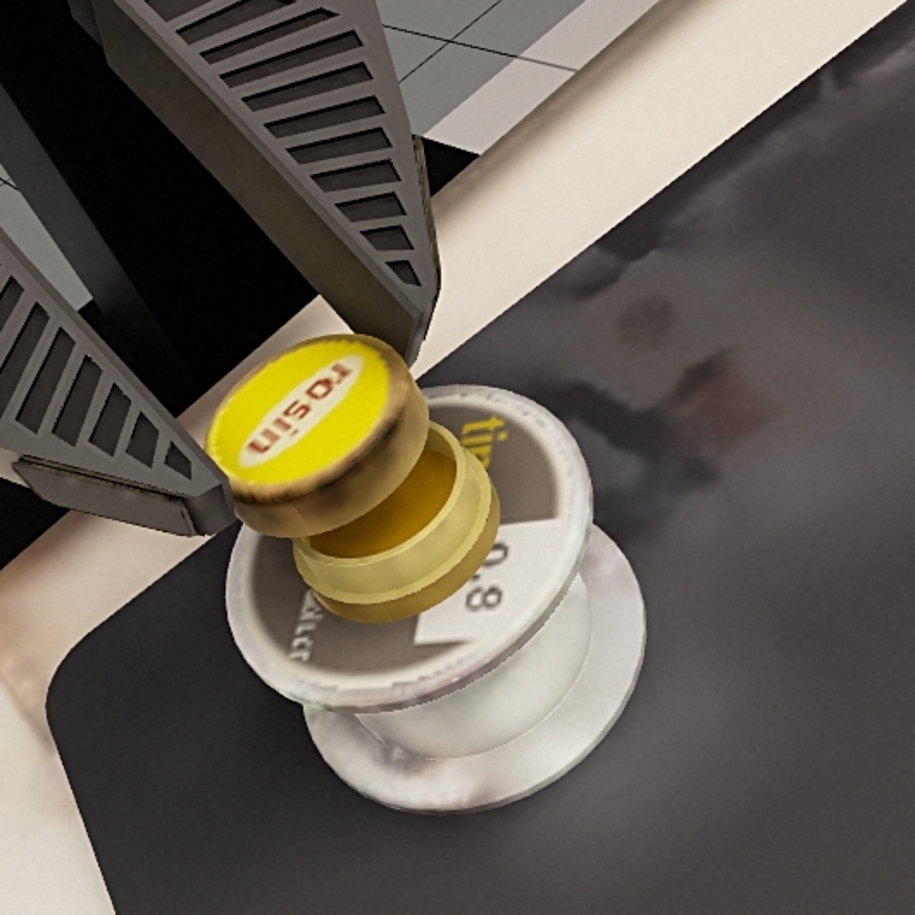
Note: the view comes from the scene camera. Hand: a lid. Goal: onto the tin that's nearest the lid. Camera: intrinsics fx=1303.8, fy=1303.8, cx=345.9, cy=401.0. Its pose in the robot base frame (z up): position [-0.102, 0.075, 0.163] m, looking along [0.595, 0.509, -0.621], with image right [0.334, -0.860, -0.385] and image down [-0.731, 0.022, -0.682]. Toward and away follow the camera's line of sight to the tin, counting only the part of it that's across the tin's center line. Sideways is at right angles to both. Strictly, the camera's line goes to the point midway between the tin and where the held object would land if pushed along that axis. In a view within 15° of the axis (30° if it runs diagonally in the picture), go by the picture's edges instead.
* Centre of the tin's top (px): (373, 487)
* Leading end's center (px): (325, 448)
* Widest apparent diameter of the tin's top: 194 px
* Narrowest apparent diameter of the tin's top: 131 px
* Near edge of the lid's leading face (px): (363, 514)
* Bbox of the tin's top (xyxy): [285, 416, 464, 564]
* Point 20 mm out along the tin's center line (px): (315, 387)
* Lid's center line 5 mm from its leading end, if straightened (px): (310, 424)
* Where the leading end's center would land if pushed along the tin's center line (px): (350, 490)

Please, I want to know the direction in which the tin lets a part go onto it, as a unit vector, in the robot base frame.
[0.00, 0.00, -1.00]

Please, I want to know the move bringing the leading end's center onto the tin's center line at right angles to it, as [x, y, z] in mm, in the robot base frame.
[0.6, -3.4, 0.0]

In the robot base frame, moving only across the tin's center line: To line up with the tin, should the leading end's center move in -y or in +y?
-y

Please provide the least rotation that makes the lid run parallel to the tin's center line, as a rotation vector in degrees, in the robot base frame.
[1, 1, 0]

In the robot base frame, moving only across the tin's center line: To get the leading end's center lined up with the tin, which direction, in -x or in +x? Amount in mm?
+x, 0.6 mm

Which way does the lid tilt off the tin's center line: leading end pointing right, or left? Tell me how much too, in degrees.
Right, 1.2 deg

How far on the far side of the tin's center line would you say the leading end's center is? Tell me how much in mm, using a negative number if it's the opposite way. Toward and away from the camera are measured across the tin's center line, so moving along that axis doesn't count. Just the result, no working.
1.9
